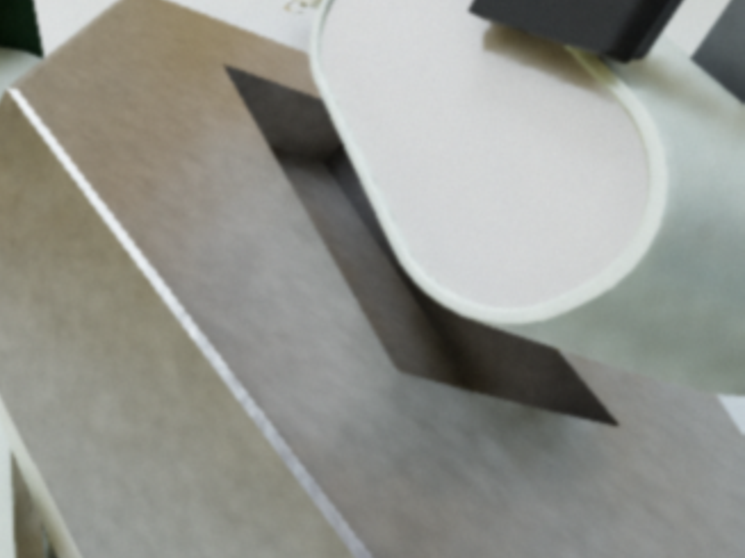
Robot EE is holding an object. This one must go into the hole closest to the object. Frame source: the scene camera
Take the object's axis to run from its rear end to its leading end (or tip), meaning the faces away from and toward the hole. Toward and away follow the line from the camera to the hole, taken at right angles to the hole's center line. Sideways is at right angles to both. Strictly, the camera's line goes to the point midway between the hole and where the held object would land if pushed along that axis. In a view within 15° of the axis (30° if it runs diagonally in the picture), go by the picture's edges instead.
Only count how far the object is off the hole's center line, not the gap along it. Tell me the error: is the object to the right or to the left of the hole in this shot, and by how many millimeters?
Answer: To the right, 5 millimeters

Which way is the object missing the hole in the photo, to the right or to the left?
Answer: It's missing it to the right.

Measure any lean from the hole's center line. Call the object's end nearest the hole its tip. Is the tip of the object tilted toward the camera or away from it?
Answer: away

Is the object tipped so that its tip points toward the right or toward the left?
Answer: Its tip points toward the left.

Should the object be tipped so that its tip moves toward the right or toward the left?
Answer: Its tip should move toward the right.

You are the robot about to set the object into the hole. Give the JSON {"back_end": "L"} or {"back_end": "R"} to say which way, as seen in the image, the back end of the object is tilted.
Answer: {"back_end": "R"}
